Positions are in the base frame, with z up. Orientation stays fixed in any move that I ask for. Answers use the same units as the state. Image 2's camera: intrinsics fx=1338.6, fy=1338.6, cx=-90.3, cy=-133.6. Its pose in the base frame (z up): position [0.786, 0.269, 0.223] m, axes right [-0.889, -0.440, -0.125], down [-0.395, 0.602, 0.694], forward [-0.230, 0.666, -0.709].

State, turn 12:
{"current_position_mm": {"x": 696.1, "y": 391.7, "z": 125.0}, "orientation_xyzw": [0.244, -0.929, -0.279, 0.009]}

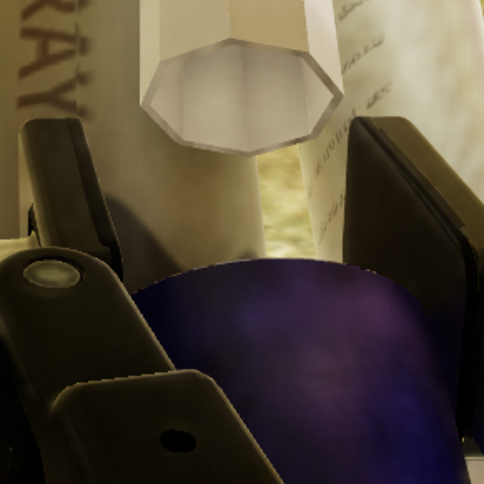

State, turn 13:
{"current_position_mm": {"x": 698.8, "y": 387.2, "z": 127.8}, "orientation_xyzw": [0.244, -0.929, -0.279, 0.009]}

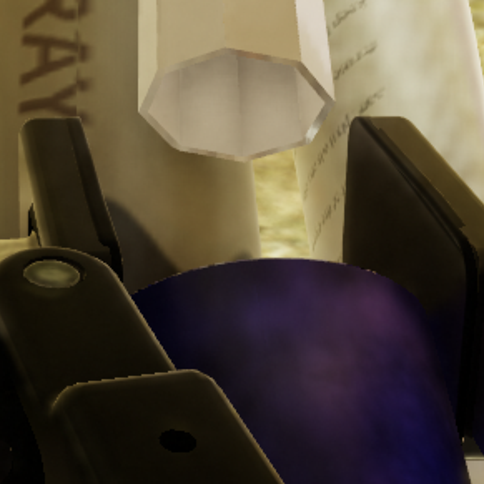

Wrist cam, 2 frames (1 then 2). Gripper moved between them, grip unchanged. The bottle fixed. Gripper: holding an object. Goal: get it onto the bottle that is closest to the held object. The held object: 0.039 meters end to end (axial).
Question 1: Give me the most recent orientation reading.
[0.244, -0.929, -0.279, 0.009]
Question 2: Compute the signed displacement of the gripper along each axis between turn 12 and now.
{"x": 2.7, "y": -4.5, "z": 2.8}
